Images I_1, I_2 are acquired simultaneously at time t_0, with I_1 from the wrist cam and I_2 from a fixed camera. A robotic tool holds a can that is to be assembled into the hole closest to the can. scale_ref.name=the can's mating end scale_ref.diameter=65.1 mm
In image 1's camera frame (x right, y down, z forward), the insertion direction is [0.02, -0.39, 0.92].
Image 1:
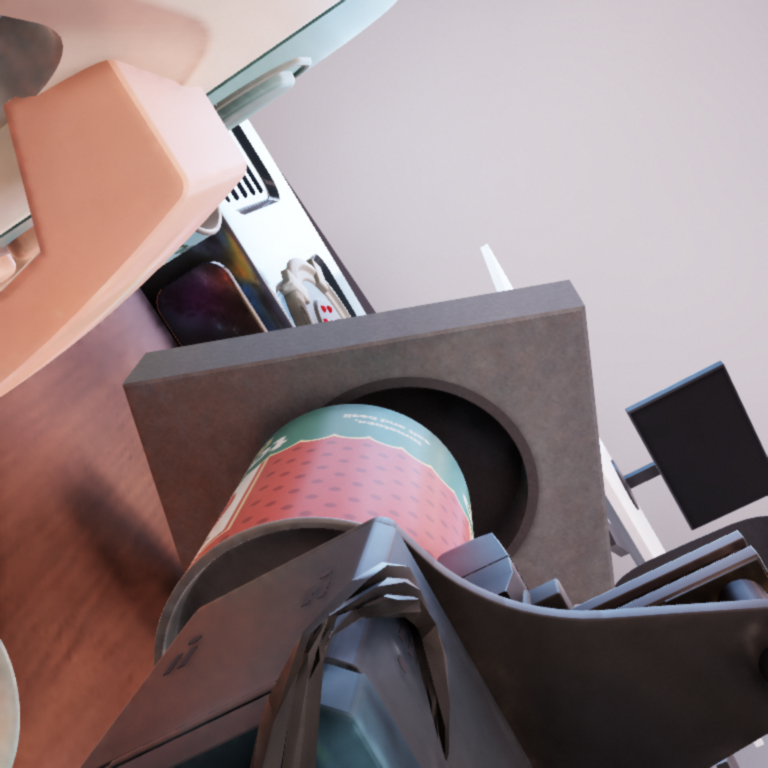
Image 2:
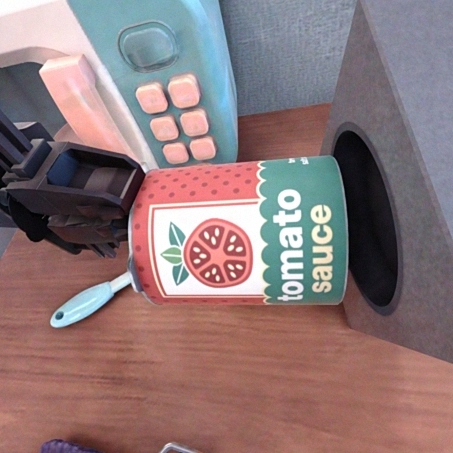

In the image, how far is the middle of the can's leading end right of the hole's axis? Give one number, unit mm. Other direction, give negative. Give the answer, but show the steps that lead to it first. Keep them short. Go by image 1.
Leading end at (355, 513), hole at (409, 495)
Gap along the axis ≈ 6.9 mm
Pushed straight in, it lands at (356, 501)
Its miss has a component of 52.5 px left
Scale that way ≈ 3.45 px/mm
Offset = 52.5 / 3.45 = 15.2 mm
Final answer: -15.2
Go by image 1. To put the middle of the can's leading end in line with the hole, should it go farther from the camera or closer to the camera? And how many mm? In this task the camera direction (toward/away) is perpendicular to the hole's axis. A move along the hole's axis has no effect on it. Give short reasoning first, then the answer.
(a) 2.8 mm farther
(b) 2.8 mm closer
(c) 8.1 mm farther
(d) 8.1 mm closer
Image 1: leading end at (355, 513), hole at (409, 495)
Image 2: leading end at (332, 229), hole at (357, 218)
Let g be the gap along the axis, d the offset away from image 1's camera, and s the offset to the right in image 1
s ≈ -15.2 mm
In image 1 it looks 5.1 mm out along the axis: 0.5 g + 0.86 d + 0.05 s = 5.1
In image 2 it looks 10.7 mm out along the axis: 0.96 g - 0.27 s = 10.7
Solving: g = 6.9 mm, d = 2.8 mm
Final answer: b
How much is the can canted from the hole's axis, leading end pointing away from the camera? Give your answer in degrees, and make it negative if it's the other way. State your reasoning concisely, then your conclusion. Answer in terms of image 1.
Leading end at (355, 513)
10 mm back along its center line: (352, 527)
If it were straight, that would be at (353, 532)
The difference has a component of 4.6 px closer to the camera
At about 3.14 px/mm, that's 4.6 / 3.14 = 1.5 mm
Its back end leans asin(1.5 / 10) = 9° that way, so its leading end points farther from the camera
Final answer: 9
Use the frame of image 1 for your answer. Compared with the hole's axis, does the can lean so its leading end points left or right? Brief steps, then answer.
Leading end at (355, 513)
10 mm back along its center line: (352, 527)
If it were straight, that would be at (353, 532)
The difference has a component of 1.5 px left
At about 3.67 px/mm, that's 1.5 / 3.67 = 0.4 mm
Its back end leans asin(0.4 / 10) = 2° that way, so its leading end points right
Final answer: Right
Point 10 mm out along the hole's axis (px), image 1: (409, 513)
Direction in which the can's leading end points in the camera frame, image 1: [0.06, -0.25, 0.97]
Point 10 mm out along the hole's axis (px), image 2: (331, 223)
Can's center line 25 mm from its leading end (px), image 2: (276, 231)
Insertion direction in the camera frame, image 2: [0.97, -0.19, -0.13]
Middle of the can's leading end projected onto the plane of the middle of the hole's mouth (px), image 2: (348, 226)
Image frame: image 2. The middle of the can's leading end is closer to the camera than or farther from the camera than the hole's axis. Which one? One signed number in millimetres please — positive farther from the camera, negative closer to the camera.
15.2
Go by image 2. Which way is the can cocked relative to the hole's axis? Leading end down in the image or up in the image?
Down
